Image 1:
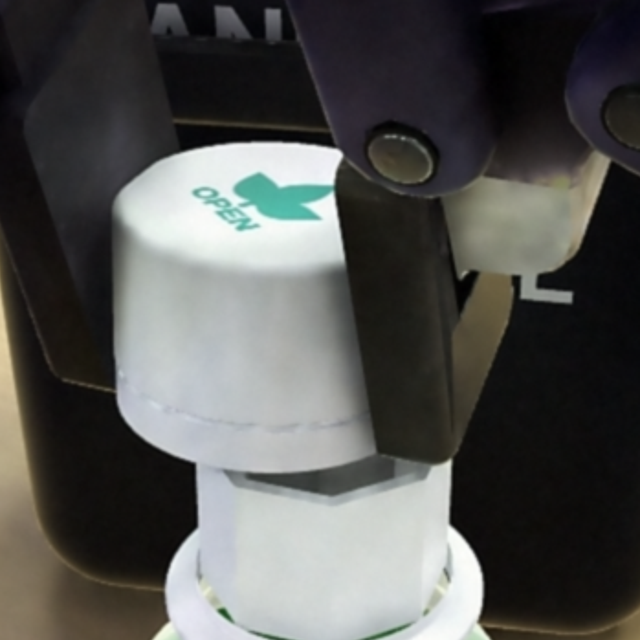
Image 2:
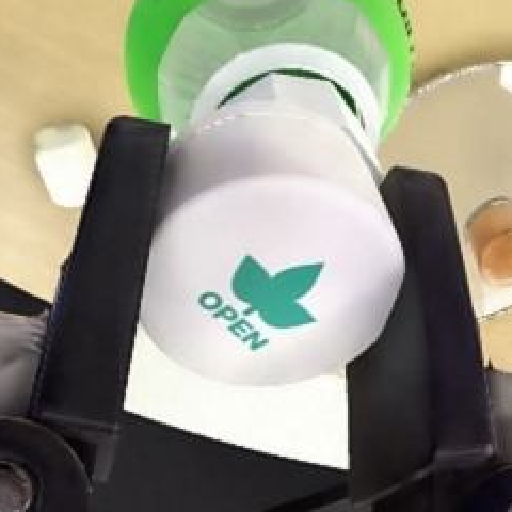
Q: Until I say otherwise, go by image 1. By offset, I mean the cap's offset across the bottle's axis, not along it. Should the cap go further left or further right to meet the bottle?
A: right
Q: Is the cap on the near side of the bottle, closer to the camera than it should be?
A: No
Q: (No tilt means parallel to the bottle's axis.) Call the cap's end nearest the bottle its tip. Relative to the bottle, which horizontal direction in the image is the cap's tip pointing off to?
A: Left
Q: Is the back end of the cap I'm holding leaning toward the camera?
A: No.
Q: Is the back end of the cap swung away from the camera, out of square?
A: Yes
